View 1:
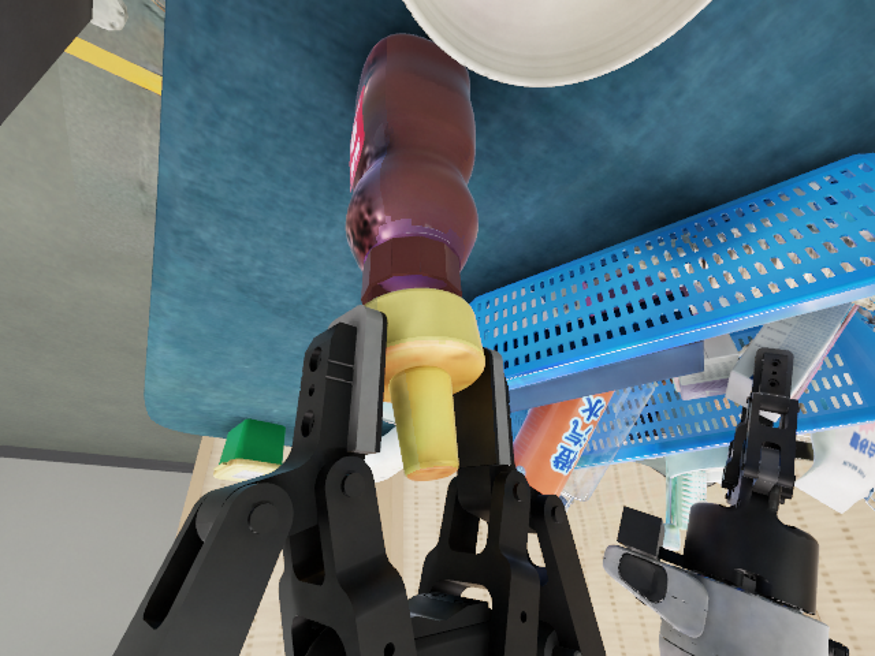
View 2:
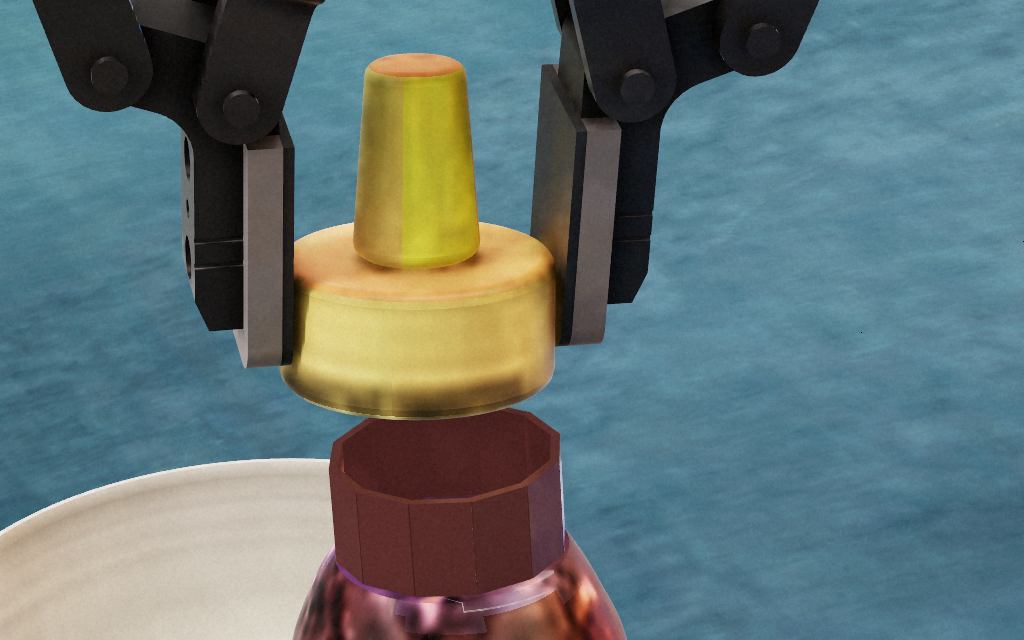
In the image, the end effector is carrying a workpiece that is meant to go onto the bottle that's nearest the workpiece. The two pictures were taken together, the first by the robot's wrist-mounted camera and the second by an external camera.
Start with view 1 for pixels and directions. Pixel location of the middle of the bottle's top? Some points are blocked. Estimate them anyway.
(412, 304)
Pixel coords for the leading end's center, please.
(412, 324)
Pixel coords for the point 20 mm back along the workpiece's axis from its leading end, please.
(419, 380)
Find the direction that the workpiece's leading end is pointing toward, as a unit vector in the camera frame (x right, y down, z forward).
[-0.14, -0.84, 0.53]
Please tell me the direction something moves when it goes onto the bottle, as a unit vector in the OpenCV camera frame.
[-0.03, -0.85, 0.53]
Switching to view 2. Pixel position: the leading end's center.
(417, 377)
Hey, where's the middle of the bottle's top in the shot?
(445, 450)
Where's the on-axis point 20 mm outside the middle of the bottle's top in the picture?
(436, 328)
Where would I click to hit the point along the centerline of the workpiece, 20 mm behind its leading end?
(416, 248)
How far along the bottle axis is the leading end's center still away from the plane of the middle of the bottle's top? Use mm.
11 mm
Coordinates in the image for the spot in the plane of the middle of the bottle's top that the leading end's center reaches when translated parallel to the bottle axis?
(422, 444)
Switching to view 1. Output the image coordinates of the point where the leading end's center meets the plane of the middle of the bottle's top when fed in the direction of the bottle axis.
(412, 296)
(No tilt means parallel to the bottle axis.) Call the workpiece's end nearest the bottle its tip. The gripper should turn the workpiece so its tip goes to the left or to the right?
So the tip goes to the right.
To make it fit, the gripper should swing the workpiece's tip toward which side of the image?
Right
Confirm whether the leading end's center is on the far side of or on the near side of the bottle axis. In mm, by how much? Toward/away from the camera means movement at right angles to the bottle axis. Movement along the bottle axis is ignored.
4 mm to the near side
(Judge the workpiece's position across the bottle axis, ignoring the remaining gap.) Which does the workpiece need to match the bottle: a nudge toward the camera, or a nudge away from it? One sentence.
It needs a nudge away from the camera.
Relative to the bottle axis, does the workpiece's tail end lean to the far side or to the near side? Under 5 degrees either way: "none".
none
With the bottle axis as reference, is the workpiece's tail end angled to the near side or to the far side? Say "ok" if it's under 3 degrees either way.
ok
